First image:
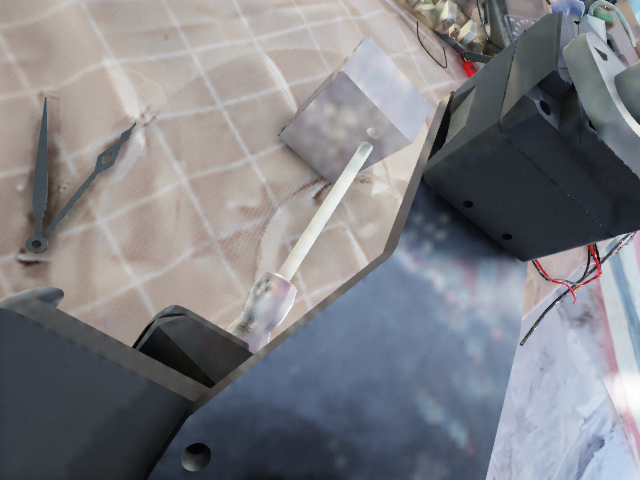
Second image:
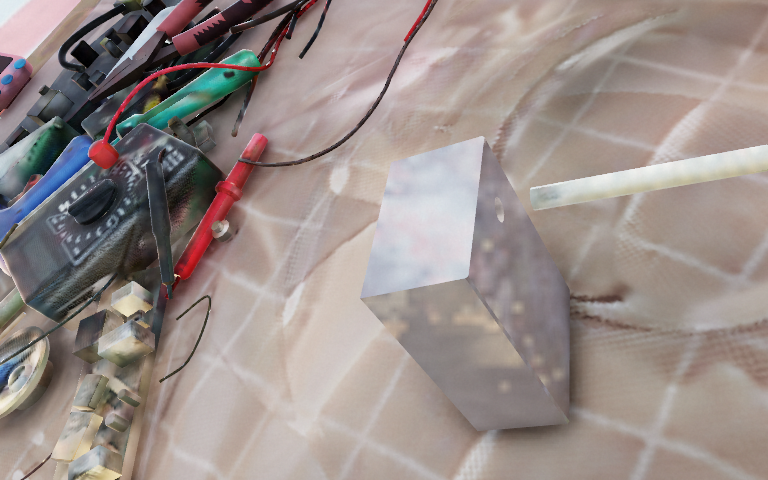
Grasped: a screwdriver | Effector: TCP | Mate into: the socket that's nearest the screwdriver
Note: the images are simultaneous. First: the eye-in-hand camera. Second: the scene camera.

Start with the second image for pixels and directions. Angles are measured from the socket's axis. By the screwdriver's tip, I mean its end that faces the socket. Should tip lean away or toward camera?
away
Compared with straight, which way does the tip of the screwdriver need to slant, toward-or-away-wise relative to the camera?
Away from the camera
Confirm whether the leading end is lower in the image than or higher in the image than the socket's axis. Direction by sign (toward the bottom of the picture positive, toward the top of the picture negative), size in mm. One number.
-1
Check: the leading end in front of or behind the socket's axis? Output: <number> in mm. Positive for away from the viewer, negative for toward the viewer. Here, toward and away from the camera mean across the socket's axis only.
0
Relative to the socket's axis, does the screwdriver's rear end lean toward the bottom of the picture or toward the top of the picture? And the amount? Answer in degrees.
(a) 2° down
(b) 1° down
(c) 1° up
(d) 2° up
a
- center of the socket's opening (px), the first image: (373, 133)
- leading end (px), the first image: (367, 145)
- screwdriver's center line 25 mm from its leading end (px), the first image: (345, 183)
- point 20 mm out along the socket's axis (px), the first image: (357, 159)
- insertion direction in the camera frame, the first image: [0.46, -0.78, 0.42]
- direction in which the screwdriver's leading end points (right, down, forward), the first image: [0.47, -0.82, 0.33]
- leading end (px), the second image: (532, 199)
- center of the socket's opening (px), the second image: (499, 209)
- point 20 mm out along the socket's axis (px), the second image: (570, 192)
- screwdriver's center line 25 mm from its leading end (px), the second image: (629, 179)
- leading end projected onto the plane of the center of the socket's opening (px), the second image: (498, 207)
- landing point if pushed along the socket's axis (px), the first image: (374, 133)
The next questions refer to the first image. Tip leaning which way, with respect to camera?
Toward the camera.
